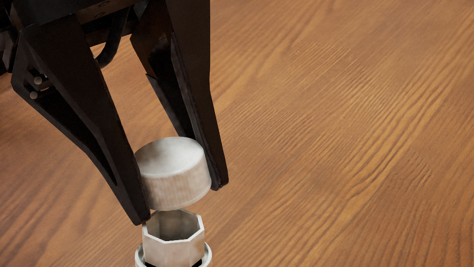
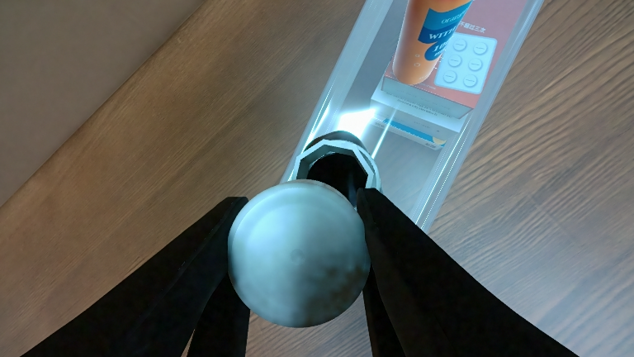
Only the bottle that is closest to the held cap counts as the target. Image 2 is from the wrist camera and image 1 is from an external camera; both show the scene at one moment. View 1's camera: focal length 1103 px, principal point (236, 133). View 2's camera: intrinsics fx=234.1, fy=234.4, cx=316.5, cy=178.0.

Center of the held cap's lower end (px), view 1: (174, 188)
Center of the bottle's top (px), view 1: (172, 225)
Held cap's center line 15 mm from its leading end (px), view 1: (166, 156)
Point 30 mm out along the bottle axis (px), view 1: (171, 157)
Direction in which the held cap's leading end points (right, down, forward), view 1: [0.17, 0.85, 0.50]
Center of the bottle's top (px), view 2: (330, 181)
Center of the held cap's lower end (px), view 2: (303, 236)
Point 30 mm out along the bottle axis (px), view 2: (305, 173)
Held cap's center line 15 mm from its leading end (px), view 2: (297, 255)
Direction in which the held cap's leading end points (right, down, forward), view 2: [0.02, -0.01, 1.00]
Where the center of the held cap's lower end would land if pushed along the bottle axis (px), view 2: (308, 232)
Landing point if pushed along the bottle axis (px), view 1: (174, 202)
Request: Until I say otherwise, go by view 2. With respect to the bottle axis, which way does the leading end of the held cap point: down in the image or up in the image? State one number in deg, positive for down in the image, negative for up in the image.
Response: -4
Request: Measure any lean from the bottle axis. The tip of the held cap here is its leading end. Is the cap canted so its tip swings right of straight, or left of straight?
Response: Left
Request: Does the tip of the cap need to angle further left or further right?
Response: Further right
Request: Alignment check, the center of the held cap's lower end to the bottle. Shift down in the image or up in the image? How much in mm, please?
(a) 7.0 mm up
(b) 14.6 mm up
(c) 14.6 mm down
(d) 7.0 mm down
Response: b
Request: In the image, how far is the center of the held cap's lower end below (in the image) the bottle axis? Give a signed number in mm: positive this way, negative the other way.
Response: 14.6
